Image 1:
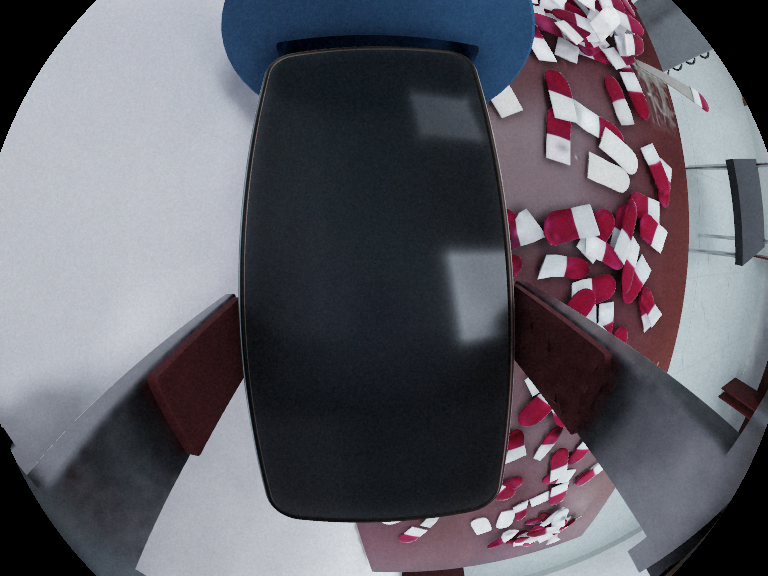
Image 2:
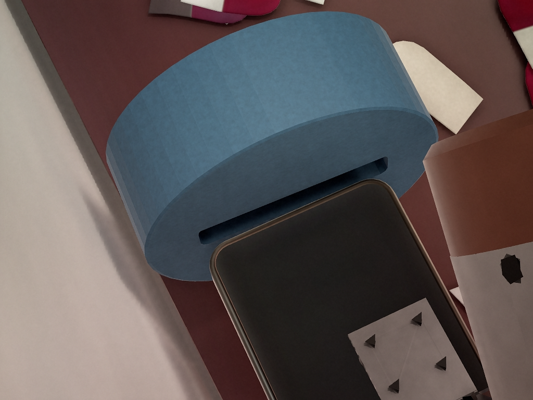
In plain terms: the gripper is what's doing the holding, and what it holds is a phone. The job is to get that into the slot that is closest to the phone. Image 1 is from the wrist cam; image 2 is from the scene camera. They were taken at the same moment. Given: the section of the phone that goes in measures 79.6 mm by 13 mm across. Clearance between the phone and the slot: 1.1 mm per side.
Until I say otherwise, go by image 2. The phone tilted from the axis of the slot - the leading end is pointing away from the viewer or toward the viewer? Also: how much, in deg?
1° toward

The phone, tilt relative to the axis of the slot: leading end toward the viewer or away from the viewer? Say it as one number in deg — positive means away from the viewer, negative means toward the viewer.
-1

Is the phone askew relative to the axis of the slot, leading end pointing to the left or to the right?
Left

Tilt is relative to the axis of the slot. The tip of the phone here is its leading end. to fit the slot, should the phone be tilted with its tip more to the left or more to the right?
right

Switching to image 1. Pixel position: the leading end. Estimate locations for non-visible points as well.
(370, 55)

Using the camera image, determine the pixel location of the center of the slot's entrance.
(377, 48)

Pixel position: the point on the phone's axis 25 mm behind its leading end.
(371, 98)

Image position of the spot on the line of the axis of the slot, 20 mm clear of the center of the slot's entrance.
(377, 79)

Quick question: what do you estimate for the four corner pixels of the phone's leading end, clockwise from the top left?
(280, 53), (460, 49), (453, 69), (287, 73)

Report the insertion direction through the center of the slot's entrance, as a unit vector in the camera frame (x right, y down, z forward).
[0.00, -1.00, 0.06]

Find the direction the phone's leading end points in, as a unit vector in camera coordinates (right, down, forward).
[-0.03, -1.00, 0.04]

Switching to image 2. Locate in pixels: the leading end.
(293, 214)

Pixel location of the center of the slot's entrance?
(294, 201)

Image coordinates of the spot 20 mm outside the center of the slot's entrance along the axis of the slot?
(314, 243)

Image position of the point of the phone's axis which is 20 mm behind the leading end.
(314, 257)

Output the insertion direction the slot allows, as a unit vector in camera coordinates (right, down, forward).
[-0.38, -0.84, 0.39]

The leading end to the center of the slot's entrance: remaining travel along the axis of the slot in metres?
0.0054 m

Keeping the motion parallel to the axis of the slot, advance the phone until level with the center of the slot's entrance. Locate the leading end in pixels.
(288, 203)

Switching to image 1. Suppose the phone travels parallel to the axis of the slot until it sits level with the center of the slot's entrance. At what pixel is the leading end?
(370, 47)
